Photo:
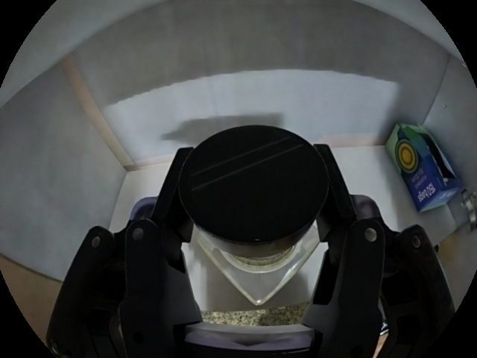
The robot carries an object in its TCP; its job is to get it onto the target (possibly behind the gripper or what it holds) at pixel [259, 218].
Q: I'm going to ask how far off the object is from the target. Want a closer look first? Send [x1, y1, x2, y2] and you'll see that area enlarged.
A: [160, 120, 360, 320]
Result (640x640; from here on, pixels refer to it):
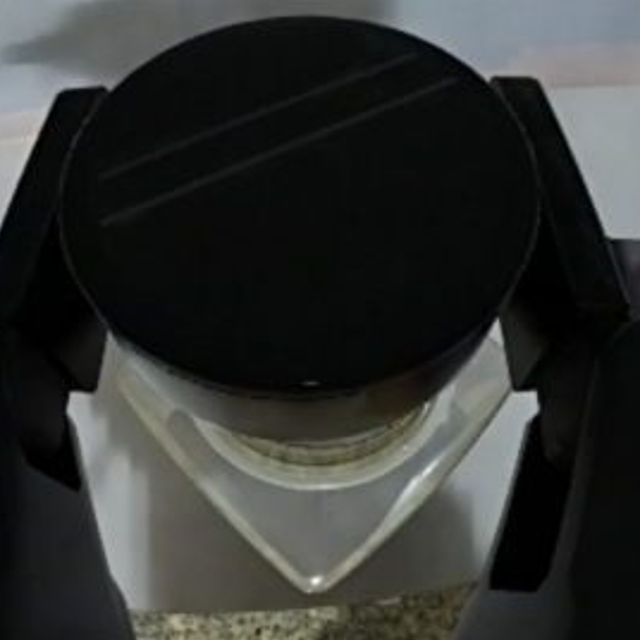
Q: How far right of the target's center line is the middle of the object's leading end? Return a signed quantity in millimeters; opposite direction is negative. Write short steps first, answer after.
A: Lower end at (301, 245), target at (318, 316)
Gap along the axis ≈ 23.6 mm
Pushed straight on, it lands at (304, 316)
Its miss has a component of 13.4 px left
Scale that way ≈ 5.83 px/mm
Offset = 13.4 / 5.83 = 2.3 mm
Answer: -2.3
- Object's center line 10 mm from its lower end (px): (298, 199)
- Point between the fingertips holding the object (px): (299, 108)
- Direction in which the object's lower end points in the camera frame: [0.10, 0.64, 0.76]
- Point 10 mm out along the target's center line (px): (318, 290)
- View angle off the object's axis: 34 degrees
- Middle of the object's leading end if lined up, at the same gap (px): (318, 245)
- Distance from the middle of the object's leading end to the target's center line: 2.3 mm
